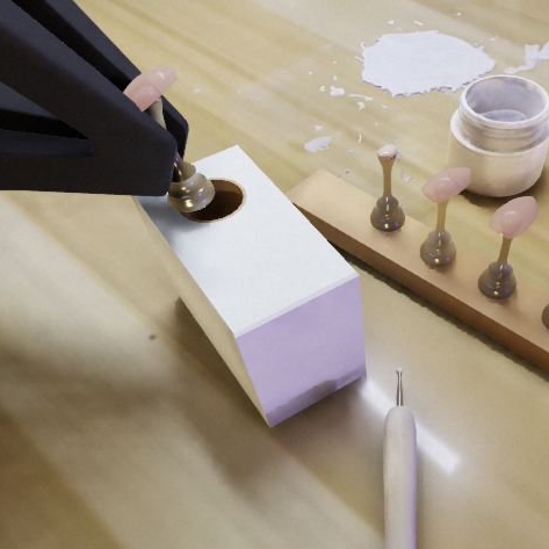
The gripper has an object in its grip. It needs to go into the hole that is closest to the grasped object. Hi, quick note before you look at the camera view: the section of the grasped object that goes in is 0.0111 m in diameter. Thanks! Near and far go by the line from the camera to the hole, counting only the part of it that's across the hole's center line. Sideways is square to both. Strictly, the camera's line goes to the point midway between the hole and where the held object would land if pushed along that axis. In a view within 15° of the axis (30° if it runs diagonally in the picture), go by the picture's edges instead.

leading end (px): (193, 198)
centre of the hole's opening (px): (212, 199)
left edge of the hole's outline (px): (180, 207)
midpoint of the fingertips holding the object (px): (179, 161)
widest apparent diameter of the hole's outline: 63 px
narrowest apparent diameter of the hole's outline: 40 px
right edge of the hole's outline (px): (242, 191)
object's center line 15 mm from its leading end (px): (164, 136)
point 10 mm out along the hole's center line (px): (199, 161)
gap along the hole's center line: 0.0031 m
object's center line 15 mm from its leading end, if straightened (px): (170, 136)
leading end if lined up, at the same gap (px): (208, 188)
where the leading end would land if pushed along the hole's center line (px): (197, 209)
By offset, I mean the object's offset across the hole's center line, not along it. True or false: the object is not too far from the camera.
True
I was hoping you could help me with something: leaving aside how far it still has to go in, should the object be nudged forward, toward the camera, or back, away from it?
back
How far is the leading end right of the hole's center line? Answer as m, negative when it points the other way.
-0.0042
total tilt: 5°
